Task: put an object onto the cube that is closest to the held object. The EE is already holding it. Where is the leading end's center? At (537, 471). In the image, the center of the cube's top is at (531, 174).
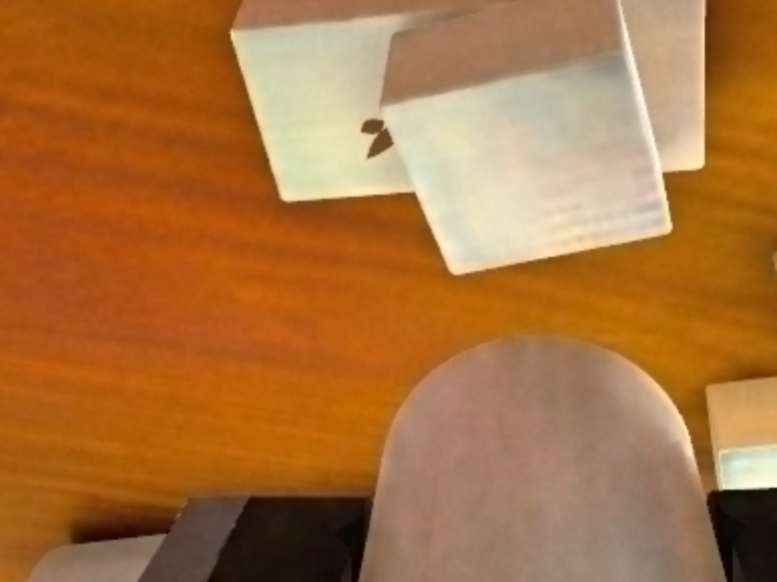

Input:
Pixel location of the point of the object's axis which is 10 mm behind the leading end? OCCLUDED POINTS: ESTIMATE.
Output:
(540, 554)
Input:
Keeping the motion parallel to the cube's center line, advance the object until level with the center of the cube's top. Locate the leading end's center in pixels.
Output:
(529, 202)
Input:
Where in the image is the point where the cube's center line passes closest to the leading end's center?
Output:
(541, 441)
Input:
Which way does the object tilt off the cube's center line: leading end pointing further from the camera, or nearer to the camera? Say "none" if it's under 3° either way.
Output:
Further
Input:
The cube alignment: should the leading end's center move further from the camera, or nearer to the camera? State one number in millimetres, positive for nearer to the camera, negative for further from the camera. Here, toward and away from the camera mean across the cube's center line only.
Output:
4.7
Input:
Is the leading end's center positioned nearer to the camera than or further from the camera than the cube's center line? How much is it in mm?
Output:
4.7 mm further
